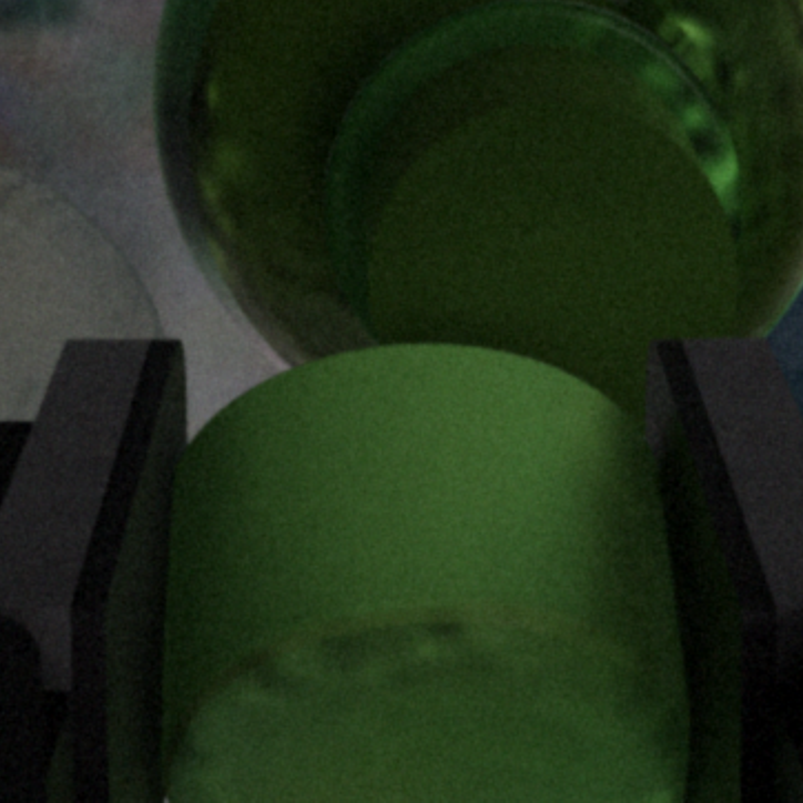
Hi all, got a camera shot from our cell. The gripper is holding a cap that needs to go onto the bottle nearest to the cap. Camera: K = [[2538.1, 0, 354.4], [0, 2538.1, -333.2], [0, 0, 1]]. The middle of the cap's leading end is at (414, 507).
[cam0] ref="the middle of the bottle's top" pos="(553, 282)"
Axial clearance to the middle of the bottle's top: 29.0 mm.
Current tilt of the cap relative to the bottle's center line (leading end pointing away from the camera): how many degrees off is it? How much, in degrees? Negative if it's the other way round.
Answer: -29.4
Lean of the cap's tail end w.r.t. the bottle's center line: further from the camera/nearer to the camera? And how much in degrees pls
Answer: 29.4° further
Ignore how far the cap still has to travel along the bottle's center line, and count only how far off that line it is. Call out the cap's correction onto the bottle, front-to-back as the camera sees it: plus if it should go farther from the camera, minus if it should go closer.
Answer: -2.2 mm
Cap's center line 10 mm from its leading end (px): (422, 657)
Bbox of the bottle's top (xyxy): [367, 100, 738, 461]
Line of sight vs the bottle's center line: 19.0°
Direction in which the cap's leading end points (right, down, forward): [-0.03, -0.56, 0.83]
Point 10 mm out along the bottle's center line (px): (565, 331)
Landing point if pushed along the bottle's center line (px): (402, 337)
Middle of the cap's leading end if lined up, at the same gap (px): (594, 442)
